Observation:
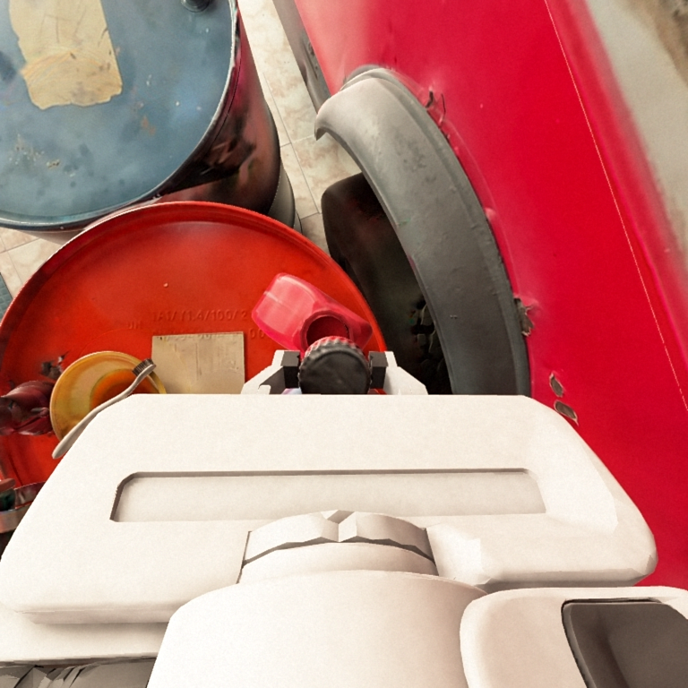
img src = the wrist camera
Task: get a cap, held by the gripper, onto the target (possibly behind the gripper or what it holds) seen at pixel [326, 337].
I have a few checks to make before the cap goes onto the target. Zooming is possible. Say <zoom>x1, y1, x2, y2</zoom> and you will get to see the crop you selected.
<zoom>240, 280, 410, 450</zoom>
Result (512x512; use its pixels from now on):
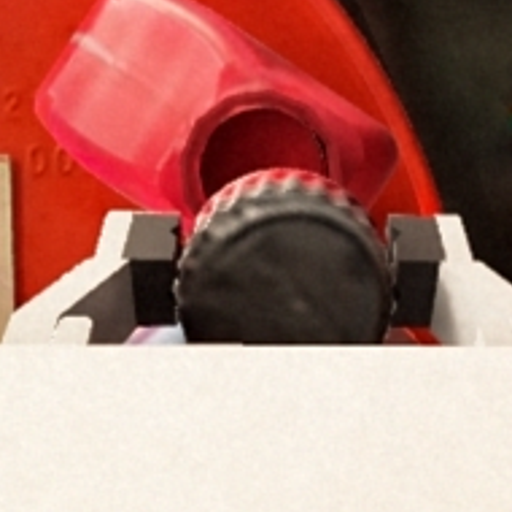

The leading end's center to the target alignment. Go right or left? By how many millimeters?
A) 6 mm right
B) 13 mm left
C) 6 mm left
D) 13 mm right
C

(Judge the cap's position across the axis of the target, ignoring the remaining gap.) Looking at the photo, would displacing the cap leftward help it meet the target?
Yes

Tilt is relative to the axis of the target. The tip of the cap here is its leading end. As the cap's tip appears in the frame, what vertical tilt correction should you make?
Tip tilted down

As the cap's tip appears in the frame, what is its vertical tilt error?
Tip tilted up

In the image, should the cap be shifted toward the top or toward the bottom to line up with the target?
Toward the top

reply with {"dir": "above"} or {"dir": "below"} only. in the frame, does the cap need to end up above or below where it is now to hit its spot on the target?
{"dir": "above"}
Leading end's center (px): (284, 271)
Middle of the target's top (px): (260, 171)
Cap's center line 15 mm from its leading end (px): (285, 287)
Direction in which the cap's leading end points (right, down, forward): [-0.04, -0.12, 0.99]

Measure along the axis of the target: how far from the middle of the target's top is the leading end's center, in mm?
Hard to tell from nearly end-on: roughly 0 to 20 mm. A look from the side would settle it.
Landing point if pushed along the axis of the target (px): (284, 263)
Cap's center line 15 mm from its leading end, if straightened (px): (285, 280)
